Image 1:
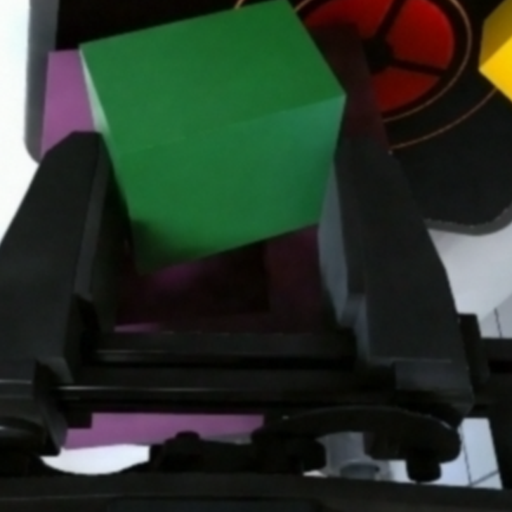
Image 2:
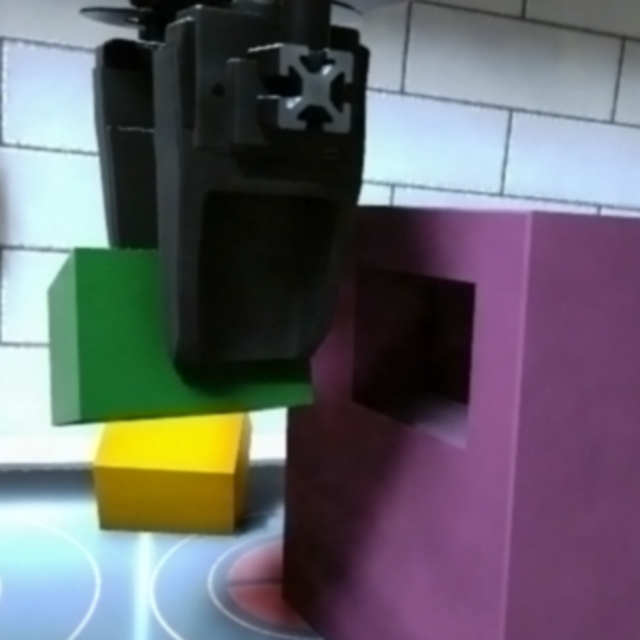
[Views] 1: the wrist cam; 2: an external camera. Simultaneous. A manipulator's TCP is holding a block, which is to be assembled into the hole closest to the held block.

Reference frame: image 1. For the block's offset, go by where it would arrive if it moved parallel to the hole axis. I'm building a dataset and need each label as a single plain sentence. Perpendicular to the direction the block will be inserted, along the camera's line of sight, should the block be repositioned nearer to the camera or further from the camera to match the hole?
It should be repositioned further from the camera.
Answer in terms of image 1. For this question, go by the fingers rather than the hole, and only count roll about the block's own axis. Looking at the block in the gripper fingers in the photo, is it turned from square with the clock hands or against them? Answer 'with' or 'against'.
against
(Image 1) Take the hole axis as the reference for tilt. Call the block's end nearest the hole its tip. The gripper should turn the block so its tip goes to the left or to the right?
So the tip goes to the right.
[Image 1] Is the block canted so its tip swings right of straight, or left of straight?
Left
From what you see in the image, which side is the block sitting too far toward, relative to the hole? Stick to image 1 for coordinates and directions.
The right
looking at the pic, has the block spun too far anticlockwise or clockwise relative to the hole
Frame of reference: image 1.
anticlockwise
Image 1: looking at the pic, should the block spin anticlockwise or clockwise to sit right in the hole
clockwise
